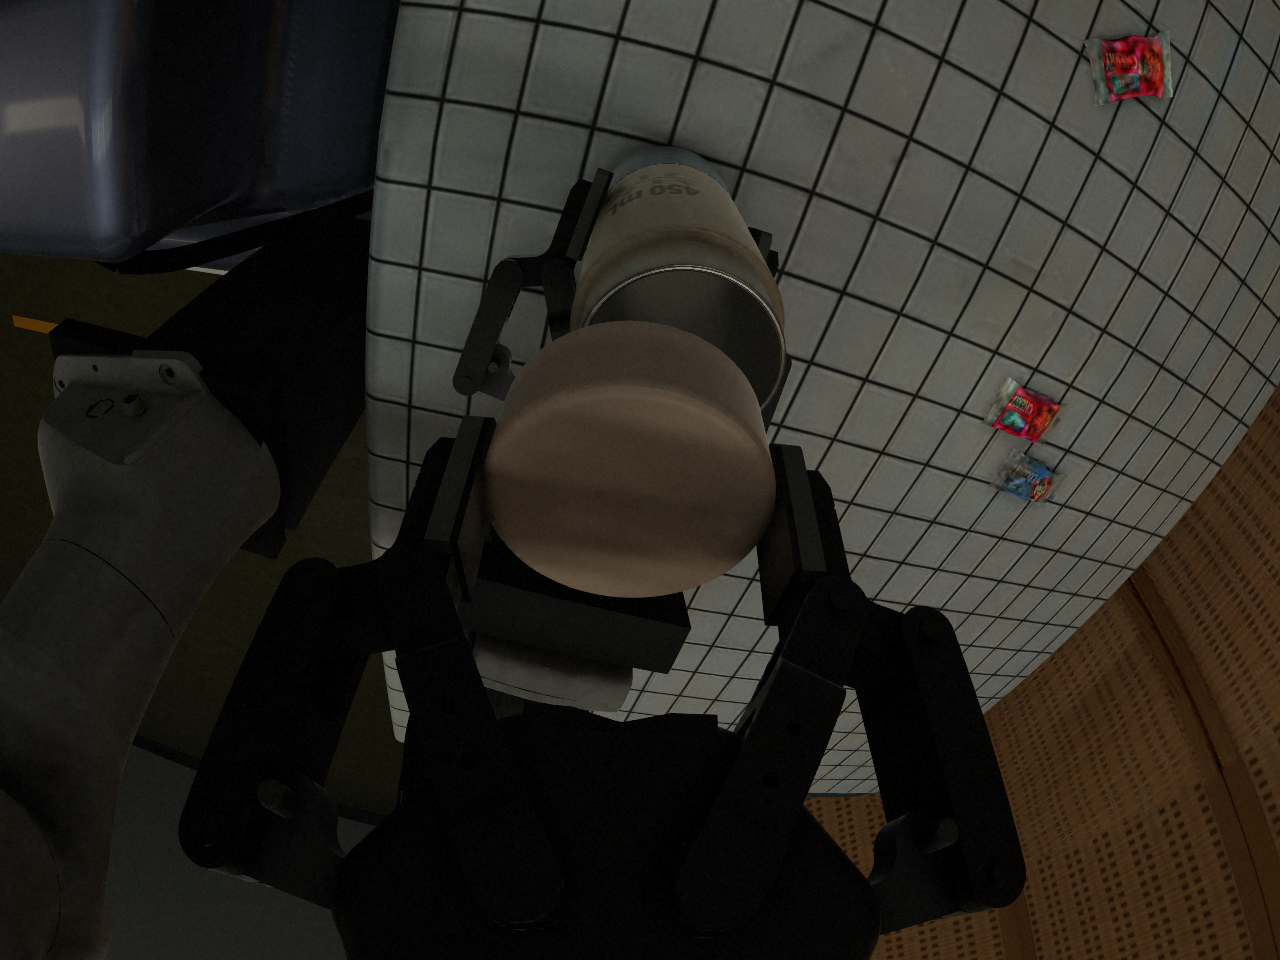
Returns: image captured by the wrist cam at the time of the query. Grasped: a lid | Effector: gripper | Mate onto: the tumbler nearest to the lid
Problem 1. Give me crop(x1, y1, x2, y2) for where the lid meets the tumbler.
crop(390, 110, 870, 590)
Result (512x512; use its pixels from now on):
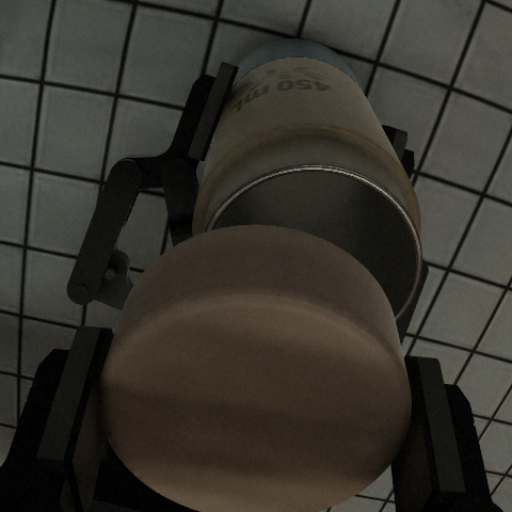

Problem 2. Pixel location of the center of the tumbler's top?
(311, 271)

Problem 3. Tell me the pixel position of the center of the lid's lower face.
(257, 348)

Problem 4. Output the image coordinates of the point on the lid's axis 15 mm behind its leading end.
(255, 392)

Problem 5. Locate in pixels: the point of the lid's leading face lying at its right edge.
(396, 346)

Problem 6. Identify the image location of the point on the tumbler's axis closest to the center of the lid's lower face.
(316, 319)

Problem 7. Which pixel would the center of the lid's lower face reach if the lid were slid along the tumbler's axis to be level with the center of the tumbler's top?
(259, 298)

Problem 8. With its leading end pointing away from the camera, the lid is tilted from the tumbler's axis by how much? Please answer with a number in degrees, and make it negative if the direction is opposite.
-1

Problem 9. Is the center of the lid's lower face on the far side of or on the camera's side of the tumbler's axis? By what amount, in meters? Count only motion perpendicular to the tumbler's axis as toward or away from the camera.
0.0077 m to the far side

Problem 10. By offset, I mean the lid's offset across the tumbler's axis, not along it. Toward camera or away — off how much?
7.7 mm away from the camera.
